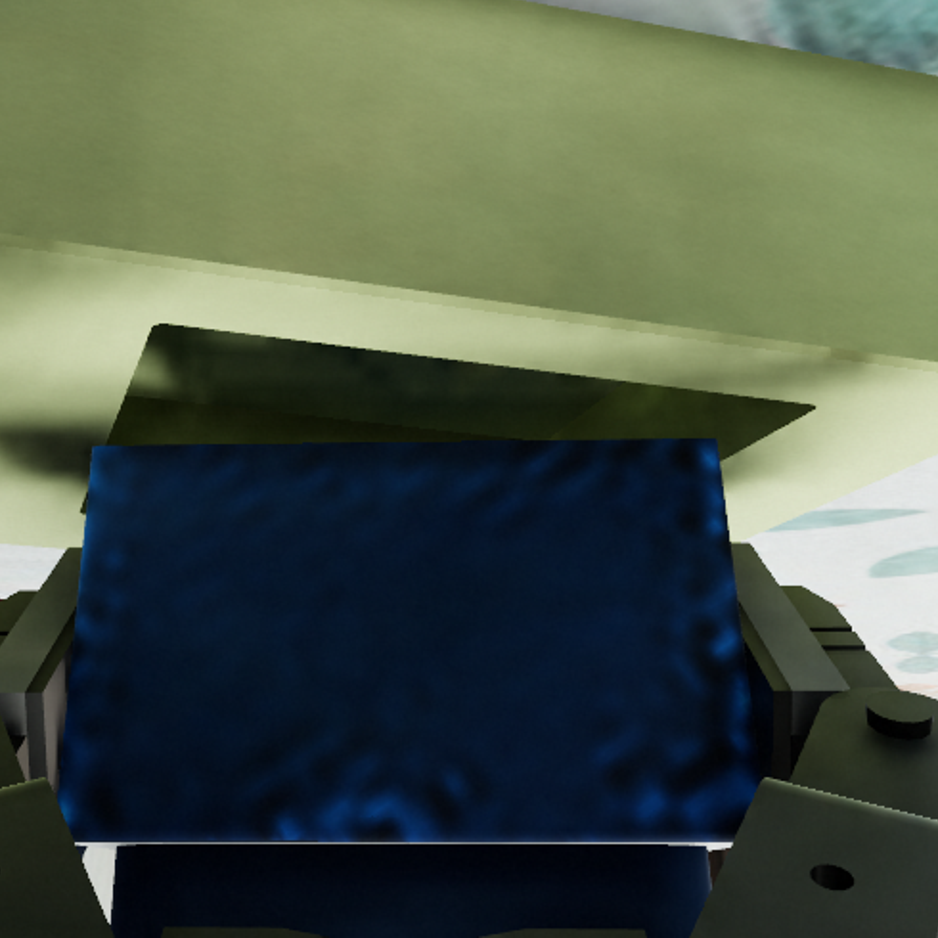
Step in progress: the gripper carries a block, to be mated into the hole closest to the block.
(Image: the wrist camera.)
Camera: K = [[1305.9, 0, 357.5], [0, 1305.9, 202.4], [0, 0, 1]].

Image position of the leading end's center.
(405, 520)
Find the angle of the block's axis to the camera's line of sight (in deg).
75.9°
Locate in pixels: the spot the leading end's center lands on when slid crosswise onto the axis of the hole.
(399, 481)
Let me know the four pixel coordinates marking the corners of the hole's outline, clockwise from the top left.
(153, 321), (821, 405), (550, 556), (78, 514)
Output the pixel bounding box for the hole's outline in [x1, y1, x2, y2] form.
[78, 321, 821, 556]
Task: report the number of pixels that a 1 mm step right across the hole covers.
9.0
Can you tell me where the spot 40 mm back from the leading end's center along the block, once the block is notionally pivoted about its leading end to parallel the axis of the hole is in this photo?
(406, 892)
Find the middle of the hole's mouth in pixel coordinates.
(399, 467)
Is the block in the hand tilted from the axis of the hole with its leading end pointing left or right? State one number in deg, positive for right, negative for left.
-0.8
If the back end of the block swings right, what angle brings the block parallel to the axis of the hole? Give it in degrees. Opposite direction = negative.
-0.8
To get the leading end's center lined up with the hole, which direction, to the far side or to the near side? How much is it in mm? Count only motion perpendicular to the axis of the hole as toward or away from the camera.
near side, 16.5 mm
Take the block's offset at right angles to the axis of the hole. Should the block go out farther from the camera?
No
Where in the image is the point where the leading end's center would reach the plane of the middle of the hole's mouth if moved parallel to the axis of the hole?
(405, 507)
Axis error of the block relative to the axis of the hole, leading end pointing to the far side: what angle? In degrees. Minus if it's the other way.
-0.7
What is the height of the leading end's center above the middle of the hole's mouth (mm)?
1.6 mm
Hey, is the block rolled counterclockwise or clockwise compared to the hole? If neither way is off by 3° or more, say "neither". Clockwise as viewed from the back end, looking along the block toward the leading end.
counterclockwise
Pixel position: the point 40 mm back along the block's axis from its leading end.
(411, 892)
